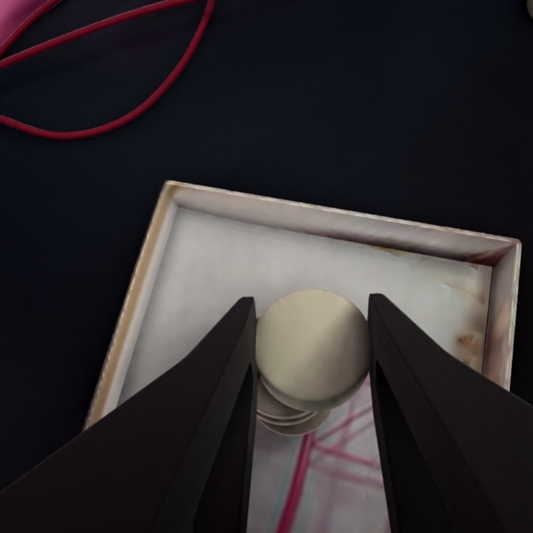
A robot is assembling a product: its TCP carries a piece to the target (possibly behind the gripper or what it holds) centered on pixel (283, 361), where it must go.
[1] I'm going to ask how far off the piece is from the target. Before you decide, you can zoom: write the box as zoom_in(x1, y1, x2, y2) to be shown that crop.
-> zoom_in(170, 240, 450, 520)
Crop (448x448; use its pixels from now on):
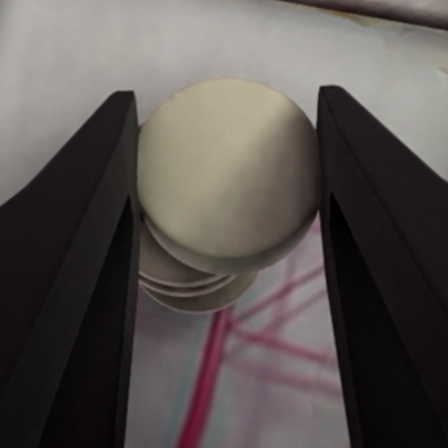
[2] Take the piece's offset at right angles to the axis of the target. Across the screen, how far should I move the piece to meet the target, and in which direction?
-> 7.2 mm to the left
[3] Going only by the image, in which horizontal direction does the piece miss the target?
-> Rightward
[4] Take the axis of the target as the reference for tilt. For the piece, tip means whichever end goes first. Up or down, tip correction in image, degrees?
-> Up 10°
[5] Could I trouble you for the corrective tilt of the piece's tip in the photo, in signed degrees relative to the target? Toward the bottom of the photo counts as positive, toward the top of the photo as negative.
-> -10°
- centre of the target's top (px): [181, 194]
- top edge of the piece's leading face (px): [225, 104]
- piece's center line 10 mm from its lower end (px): [227, 162]
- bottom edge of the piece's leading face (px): [230, 277]
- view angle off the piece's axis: 19°
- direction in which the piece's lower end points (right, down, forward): [0.08, 0.48, 0.87]
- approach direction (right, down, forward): [0.09, 0.33, 0.94]
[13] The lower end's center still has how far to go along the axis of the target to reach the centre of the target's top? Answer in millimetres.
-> Unclear when looking along the axis: roughly 0 to 10 mm. A look from the side would settle it.
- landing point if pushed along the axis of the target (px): [228, 193]
